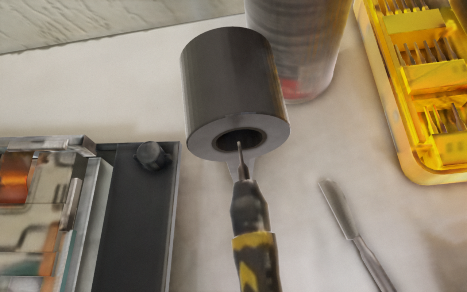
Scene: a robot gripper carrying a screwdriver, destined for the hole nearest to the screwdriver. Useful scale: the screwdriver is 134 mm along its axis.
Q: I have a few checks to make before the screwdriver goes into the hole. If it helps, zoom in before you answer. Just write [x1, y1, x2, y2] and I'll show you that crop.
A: [150, 100, 330, 280]
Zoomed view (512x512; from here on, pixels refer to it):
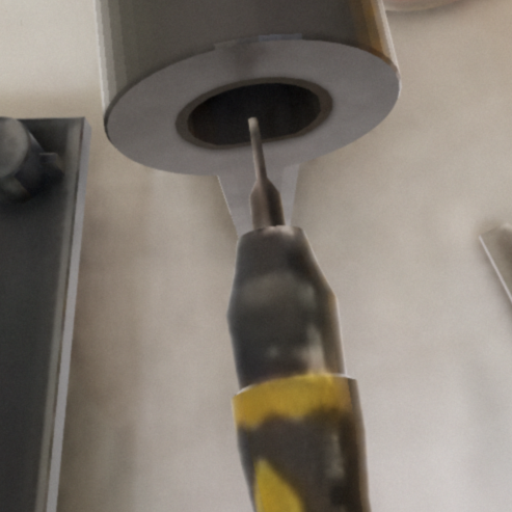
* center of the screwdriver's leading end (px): (253, 119)
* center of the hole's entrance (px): (254, 116)
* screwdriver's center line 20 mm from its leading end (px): (274, 262)
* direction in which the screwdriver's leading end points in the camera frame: [-0.13, -0.90, 0.42]
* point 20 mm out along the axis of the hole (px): (277, 256)
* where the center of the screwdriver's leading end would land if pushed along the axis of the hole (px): (251, 109)
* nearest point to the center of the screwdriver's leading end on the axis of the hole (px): (255, 126)
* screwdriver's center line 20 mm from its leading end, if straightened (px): (276, 262)
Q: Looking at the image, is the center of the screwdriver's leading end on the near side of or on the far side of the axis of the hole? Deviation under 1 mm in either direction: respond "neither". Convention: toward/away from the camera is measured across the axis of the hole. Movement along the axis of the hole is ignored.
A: near side
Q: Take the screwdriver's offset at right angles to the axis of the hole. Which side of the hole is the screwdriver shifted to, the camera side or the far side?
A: The camera side, 2.3 mm.
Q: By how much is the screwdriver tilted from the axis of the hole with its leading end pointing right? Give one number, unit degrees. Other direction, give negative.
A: 0.8
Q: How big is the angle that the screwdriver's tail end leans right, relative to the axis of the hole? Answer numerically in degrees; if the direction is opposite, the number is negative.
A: -0.8
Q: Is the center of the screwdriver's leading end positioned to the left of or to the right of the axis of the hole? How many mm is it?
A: 0.2 mm left
